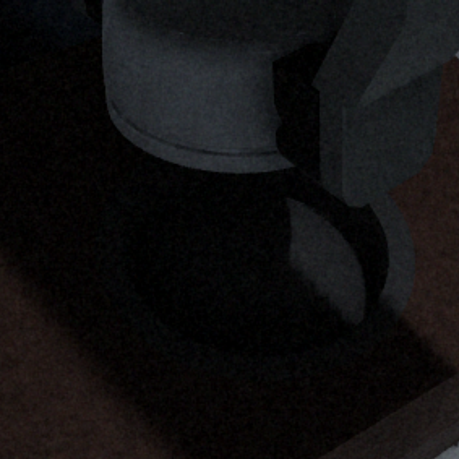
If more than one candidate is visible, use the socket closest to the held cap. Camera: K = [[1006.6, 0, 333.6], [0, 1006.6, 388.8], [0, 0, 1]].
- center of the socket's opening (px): x=258, y=245
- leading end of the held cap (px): x=235, y=102
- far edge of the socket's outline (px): x=264, y=150
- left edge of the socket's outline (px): x=124, y=233
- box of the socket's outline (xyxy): [123, 149, 388, 355]
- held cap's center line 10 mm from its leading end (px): x=235, y=43
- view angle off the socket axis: 40°
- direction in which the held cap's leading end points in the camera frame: [-0.07, 0.69, 0.72]
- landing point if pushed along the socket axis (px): x=230, y=196
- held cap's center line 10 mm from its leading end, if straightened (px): x=239, y=51

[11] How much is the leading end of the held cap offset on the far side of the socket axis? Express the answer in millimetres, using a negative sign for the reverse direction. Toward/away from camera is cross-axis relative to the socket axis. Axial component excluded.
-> 10.7

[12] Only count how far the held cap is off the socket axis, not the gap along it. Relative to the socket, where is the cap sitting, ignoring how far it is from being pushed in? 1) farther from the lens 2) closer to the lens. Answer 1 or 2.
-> 1

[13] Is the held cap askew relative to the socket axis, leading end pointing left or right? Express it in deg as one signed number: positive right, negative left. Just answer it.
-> 3

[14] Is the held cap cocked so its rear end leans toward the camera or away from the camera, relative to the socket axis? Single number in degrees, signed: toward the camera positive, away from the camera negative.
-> -11

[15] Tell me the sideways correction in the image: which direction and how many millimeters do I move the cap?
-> Right, 5.6 mm
